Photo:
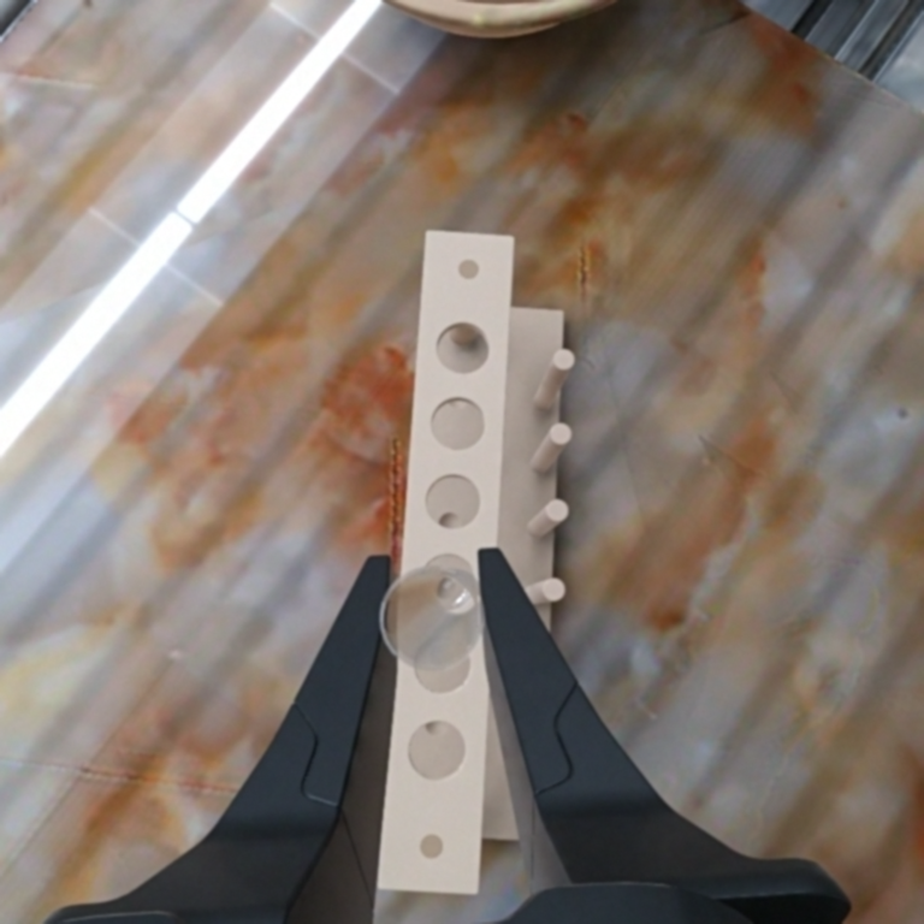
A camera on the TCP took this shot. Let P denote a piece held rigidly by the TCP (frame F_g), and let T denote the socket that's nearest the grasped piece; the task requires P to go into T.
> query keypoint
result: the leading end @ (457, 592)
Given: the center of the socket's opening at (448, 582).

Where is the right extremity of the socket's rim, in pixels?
(476, 582)

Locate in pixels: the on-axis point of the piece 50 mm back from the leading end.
(454, 596)

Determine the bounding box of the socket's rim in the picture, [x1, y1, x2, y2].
[420, 554, 476, 610]

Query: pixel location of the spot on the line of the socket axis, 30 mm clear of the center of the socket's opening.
(450, 578)

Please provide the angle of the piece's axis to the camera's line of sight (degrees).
1.8 degrees

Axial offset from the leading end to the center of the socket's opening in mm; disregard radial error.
Hard to tell when looking along the axis: roughly 0 to 22 mm. A look from the side would help.

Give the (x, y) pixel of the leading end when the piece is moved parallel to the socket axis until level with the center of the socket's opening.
(457, 592)

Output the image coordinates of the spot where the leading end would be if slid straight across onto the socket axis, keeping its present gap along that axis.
(448, 581)

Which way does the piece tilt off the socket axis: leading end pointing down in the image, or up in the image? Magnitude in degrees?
up, 2.7 degrees

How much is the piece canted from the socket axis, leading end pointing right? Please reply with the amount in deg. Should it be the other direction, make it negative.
2.9

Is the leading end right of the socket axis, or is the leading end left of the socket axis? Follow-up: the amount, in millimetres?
right, 3.3 mm

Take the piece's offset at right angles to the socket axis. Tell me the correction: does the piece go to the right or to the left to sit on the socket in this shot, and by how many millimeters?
To the left, 3.3 millimeters

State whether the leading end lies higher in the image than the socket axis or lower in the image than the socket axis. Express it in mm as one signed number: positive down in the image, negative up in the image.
3.7

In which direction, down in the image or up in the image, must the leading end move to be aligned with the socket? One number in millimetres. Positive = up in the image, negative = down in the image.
3.7

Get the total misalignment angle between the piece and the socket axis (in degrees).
4.0 degrees
